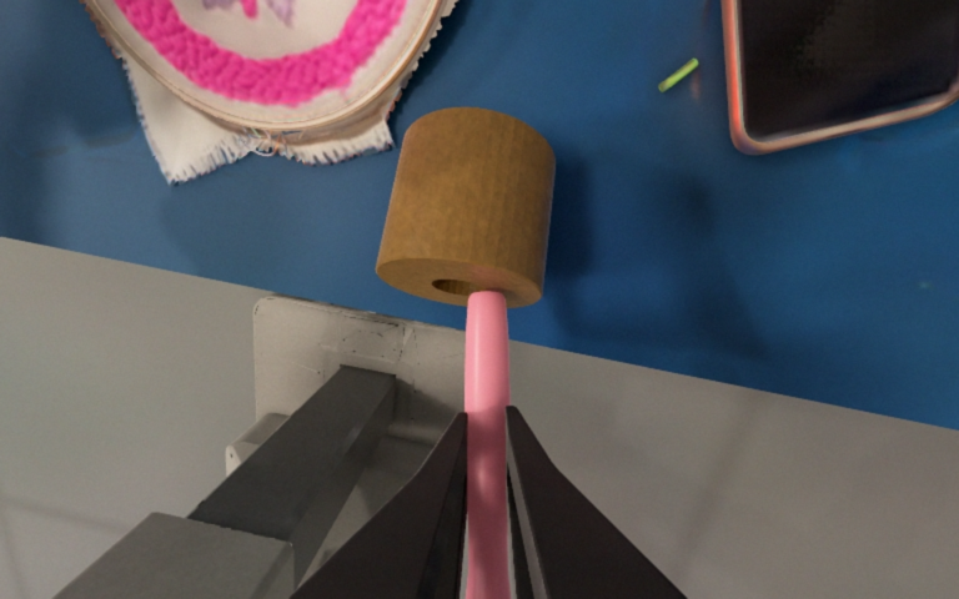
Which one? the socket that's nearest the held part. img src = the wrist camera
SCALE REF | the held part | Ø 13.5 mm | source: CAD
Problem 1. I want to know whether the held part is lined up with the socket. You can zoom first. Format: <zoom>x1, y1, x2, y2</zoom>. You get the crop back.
<zoom>390, 200, 640, 450</zoom>
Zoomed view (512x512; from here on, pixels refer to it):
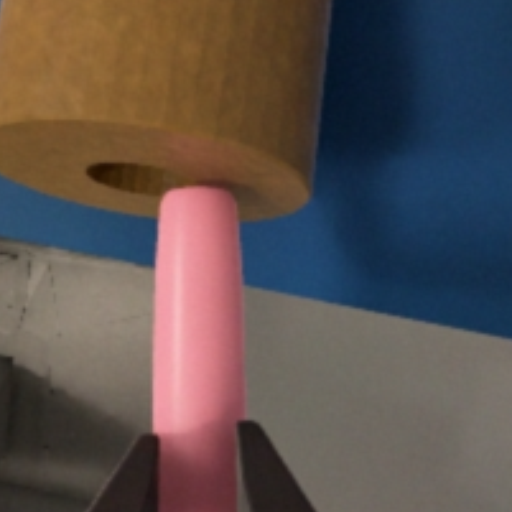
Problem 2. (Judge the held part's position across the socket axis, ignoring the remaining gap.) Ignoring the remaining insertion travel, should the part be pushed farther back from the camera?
Yes.
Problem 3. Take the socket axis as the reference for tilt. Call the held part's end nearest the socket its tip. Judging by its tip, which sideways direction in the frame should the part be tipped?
Right
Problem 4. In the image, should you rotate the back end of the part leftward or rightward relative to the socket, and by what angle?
Leftward, 8°
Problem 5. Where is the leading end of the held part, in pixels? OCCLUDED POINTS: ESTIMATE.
[198, 195]
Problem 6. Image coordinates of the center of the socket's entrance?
[141, 180]
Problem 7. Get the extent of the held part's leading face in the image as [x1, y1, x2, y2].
[160, 185, 236, 204]
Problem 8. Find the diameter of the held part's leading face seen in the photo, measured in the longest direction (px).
76 px
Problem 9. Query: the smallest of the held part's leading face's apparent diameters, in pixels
18 px
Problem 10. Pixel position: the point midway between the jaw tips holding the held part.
[197, 461]
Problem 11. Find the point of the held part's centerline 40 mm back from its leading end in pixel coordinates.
[199, 468]
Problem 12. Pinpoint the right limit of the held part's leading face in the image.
[236, 195]
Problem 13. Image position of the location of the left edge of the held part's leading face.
[160, 195]
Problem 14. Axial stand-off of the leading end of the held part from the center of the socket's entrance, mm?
3 mm
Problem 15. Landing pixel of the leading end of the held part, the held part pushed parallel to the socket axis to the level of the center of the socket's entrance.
[200, 178]
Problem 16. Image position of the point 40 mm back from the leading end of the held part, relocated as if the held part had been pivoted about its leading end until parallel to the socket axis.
[160, 465]
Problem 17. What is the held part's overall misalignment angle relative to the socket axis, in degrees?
8°
